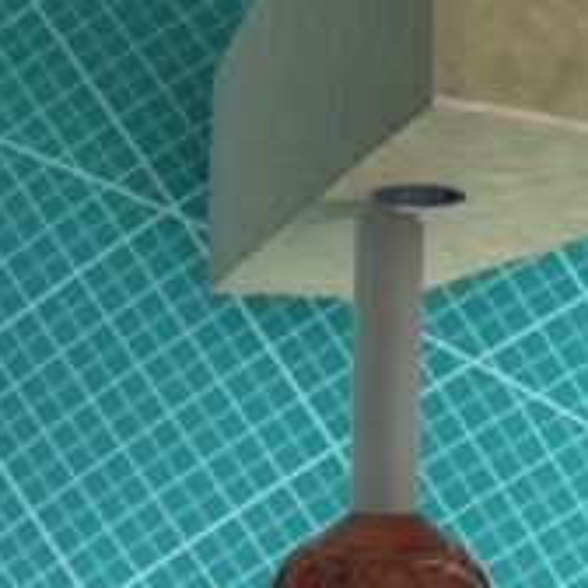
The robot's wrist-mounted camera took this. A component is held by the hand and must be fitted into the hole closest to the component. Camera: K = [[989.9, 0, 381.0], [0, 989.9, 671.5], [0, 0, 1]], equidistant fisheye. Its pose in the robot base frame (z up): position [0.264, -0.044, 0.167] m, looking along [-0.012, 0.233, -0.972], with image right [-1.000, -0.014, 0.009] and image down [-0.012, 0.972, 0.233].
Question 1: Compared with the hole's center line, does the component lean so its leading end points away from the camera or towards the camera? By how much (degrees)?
Towards, 3°
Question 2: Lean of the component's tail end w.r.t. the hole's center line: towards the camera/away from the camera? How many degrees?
Away, 3°
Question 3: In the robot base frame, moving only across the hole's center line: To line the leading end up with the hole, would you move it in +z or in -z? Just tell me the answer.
+z
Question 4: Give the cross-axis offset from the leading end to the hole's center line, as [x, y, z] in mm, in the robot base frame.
[-2.6, 0.0, 2.1]
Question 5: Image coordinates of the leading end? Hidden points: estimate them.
(389, 215)
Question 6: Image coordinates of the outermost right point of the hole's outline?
(467, 197)
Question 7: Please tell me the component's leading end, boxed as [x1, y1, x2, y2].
[354, 209, 424, 221]
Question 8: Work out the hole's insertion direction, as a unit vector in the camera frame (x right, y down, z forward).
[0.01, -0.97, -0.23]
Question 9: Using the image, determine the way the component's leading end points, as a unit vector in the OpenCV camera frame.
[0.02, -0.96, -0.28]
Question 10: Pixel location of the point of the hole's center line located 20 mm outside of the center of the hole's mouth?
(415, 406)
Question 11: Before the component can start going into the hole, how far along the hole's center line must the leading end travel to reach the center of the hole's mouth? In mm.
1 mm
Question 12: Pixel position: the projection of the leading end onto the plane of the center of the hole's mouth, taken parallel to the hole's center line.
(389, 200)
